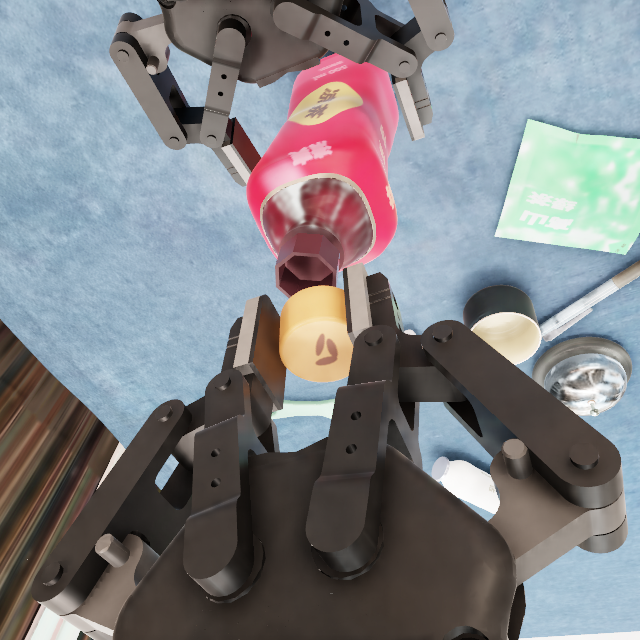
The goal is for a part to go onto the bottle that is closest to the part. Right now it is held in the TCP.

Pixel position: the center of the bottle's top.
x=305, y=279
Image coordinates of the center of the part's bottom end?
x=322, y=319
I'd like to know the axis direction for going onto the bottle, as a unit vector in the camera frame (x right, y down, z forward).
[0.11, -0.63, 0.77]
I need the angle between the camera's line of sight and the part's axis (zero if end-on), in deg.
39
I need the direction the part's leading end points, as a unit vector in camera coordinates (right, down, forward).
[-0.02, -0.63, 0.77]
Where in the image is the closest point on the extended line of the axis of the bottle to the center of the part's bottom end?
x=299, y=307
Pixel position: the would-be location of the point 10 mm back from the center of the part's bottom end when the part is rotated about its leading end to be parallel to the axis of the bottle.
x=319, y=337
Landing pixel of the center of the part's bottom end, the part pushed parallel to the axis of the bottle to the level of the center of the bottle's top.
x=327, y=290
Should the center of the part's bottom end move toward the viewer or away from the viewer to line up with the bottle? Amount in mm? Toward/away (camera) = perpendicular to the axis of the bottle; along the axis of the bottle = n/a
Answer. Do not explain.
3.2 mm toward
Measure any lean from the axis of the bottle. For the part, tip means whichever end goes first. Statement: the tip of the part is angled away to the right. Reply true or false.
false
